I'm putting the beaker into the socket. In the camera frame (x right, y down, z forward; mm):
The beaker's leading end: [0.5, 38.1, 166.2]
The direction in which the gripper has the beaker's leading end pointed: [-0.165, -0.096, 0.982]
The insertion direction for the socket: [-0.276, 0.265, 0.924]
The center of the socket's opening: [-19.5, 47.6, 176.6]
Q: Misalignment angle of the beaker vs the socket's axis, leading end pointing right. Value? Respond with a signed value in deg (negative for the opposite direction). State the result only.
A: 5.4
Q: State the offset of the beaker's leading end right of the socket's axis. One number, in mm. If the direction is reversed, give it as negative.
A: 15.7
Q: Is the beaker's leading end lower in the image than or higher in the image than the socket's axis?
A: higher
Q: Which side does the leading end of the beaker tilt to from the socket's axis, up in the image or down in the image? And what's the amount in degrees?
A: 21.3 deg up
